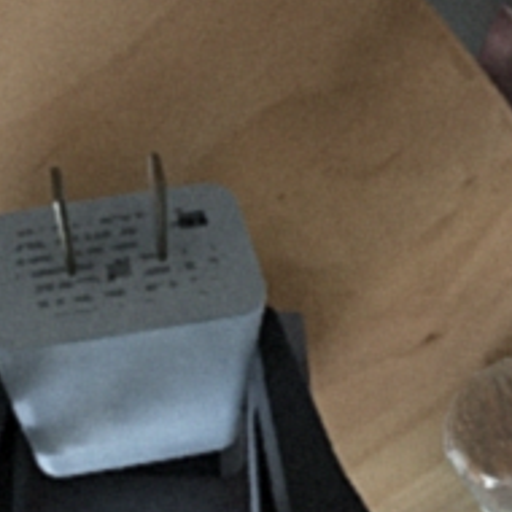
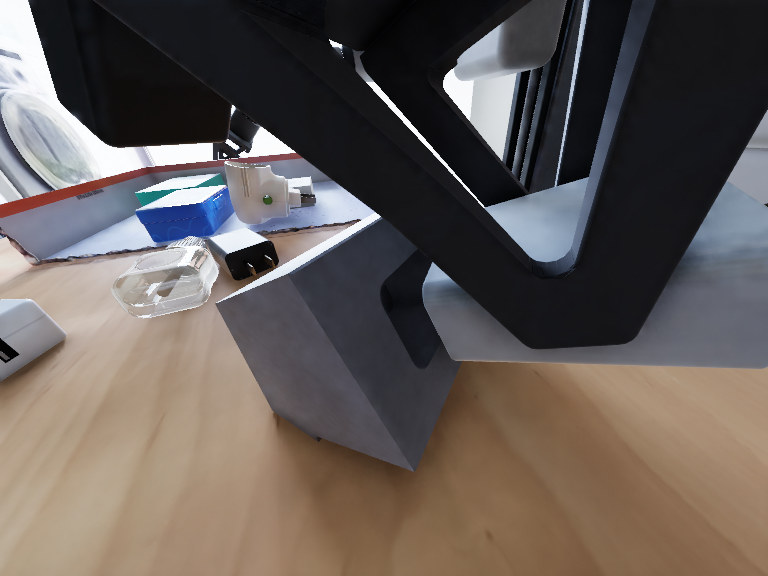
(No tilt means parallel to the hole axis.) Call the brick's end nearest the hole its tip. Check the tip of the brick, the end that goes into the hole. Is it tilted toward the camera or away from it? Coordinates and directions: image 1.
Toward the camera
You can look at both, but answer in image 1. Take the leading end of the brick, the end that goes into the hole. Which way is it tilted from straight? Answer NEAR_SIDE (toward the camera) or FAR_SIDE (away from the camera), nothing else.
NEAR_SIDE
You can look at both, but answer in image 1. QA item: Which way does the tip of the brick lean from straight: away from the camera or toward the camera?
The tip leans 5° toward the camera.
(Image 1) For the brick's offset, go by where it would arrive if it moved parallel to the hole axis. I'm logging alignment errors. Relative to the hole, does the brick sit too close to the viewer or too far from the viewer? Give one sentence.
It sits too close to the viewer.
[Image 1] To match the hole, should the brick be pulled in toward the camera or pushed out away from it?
Pushed out
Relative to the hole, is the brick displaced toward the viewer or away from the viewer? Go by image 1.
Toward the viewer
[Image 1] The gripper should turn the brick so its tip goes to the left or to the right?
So the tip goes to the left.
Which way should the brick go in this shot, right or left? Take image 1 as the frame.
It should go right.
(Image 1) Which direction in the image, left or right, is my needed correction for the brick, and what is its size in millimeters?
Right, 3.3 mm
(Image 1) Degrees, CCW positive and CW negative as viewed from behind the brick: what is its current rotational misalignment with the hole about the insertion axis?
10°
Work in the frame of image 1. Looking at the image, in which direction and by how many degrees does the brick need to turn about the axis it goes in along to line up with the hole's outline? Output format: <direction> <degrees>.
clockwise 10
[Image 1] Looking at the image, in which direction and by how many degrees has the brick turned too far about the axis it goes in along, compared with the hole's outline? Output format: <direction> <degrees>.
counterclockwise 10
